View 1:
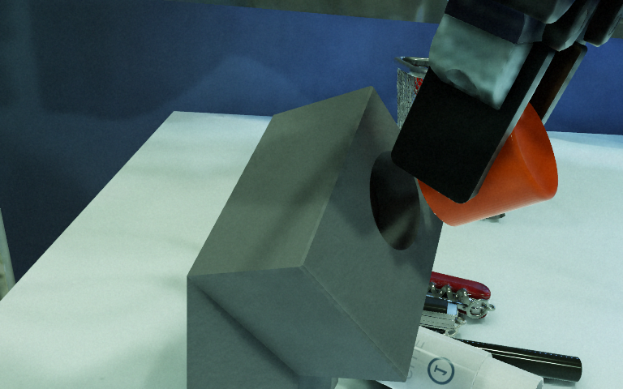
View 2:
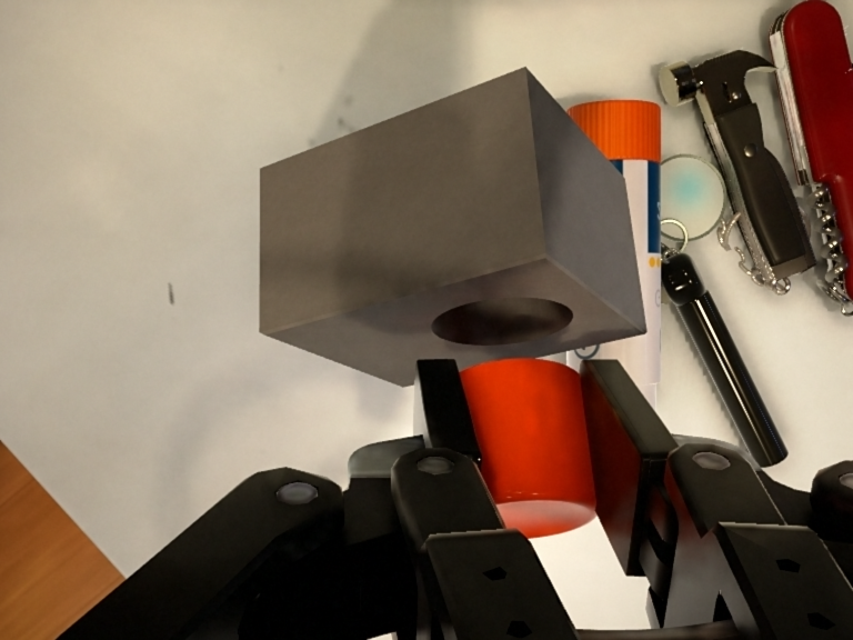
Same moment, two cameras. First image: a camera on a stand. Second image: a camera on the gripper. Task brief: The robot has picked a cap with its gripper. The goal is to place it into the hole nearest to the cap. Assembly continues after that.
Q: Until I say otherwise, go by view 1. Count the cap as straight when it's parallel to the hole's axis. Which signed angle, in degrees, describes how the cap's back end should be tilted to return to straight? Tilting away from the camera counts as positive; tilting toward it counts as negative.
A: +2°
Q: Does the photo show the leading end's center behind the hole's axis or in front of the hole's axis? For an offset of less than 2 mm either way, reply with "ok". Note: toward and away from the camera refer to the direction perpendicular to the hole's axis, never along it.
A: ok
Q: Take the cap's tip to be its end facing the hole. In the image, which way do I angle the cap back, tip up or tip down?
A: Tip up
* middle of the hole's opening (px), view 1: [396, 200]
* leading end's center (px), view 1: [441, 176]
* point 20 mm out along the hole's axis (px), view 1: [464, 189]
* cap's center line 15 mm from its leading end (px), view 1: [494, 158]
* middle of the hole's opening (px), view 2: [501, 323]
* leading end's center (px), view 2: [510, 389]
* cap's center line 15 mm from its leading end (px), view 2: [518, 465]
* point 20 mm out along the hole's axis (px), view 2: [510, 421]
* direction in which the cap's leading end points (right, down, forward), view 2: [-0.05, -0.88, 0.48]
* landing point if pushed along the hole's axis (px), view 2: [504, 315]
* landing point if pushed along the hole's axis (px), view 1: [392, 185]
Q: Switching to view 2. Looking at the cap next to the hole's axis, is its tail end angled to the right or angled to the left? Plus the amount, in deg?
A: 1 degree right
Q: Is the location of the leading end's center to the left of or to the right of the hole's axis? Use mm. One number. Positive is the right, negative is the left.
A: 0.5
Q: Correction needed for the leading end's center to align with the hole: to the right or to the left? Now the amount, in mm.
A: 0.5 mm left
